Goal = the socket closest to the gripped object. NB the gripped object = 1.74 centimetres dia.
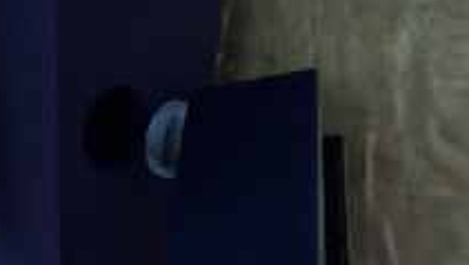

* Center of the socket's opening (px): (118, 130)
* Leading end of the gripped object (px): (169, 138)
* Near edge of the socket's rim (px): (84, 122)
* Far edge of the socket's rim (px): (148, 137)
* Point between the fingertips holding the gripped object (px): (271, 122)
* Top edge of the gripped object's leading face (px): (178, 101)
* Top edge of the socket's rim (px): (129, 87)
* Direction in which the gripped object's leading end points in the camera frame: [-0.88, -0.18, 0.44]
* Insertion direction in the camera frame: [-0.84, -0.17, 0.51]
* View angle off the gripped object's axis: 54.9 deg
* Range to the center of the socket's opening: 11.5 cm
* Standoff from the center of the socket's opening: 3.0 mm
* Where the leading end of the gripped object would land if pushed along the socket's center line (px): (159, 135)
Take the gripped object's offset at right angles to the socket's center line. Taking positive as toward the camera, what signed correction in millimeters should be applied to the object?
+12.9 mm
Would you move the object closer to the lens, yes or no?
Yes
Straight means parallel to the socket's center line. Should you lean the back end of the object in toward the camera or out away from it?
toward
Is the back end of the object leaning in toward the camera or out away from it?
away
